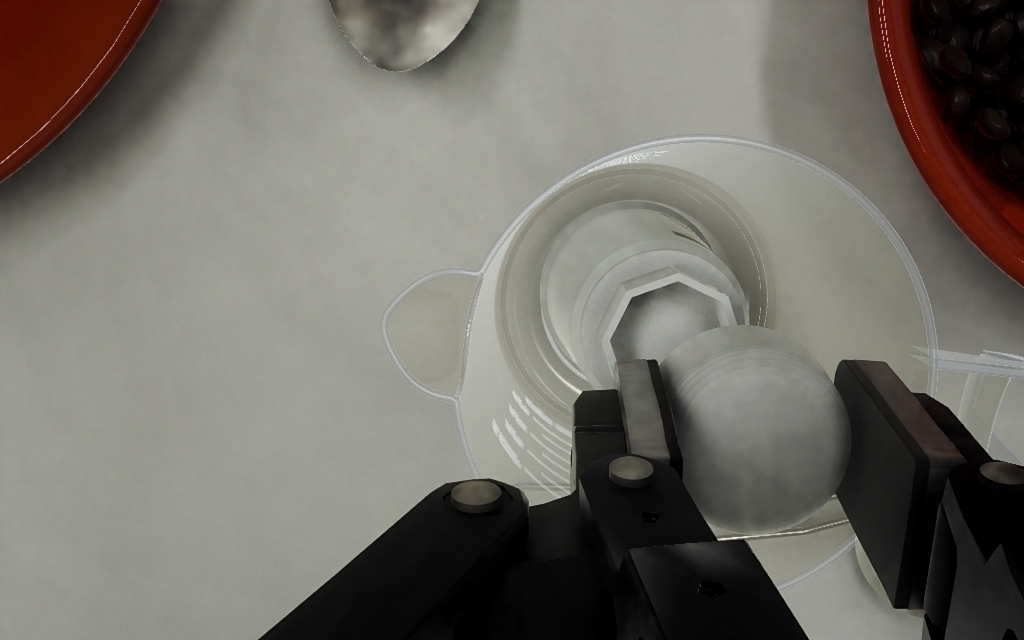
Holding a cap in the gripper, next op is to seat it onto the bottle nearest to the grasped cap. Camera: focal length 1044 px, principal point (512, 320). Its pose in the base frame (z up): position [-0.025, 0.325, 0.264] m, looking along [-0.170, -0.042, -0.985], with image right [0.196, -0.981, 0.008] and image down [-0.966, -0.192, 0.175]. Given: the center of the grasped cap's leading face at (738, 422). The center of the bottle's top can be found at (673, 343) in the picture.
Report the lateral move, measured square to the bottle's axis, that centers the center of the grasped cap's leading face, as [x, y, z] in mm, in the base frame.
[6.5, 8.3, 0.0]
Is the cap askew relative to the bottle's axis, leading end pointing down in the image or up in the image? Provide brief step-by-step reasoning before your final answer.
Leading end at (738, 422)
10 mm back along its center line: (751, 437)
If it were straight, that would be at (753, 440)
The difference has a component of 2.6 px up in the image
At about 6.31 px/mm, that's 2.6 / 6.31 = 0.4 mm
Its rear end leans asin(0.4 / 10) = 2° that way, so its leading end points down in the image
=> Down
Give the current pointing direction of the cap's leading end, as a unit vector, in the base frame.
[-0.03, -0.04, -1.00]
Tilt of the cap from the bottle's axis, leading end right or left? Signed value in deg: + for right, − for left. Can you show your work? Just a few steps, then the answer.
Leading end at (738, 422)
10 mm back along its center line: (751, 437)
If it were straight, that would be at (753, 440)
The difference has a component of 2.4 px left
At about 6.52 px/mm, that's 2.4 / 6.52 = 0.4 mm
Its rear end leans asin(0.4 / 10) = 2° that way, so its leading end points right
=> 2
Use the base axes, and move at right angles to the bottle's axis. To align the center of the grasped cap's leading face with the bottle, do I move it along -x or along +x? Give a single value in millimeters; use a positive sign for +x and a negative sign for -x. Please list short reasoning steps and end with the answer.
Move right ≈ -6.9 mm, along [0.20, -0.98, 0.00]
Move down in the image ≈ -8.0 mm, along [-0.98, -0.20, 0.00]
x: -6.9 × 0.2 + -8.0 × -0.98 = 6.5 mm
=> 6.5
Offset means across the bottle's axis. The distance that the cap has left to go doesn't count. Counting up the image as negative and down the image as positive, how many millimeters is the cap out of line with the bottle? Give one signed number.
+8.0 mm
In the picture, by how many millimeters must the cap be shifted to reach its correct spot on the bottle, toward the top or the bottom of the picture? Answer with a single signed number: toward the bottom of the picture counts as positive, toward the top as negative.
-8.0 mm
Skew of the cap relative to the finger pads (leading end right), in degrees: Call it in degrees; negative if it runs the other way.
0
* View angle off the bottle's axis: 15°
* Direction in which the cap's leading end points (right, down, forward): [0.03, -0.13, 0.99]
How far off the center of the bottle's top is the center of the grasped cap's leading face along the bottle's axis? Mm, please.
Unclear when looking along the axis: probably 16 to 37 mm. A look from the side would settle it.
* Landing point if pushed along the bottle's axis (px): (708, 385)
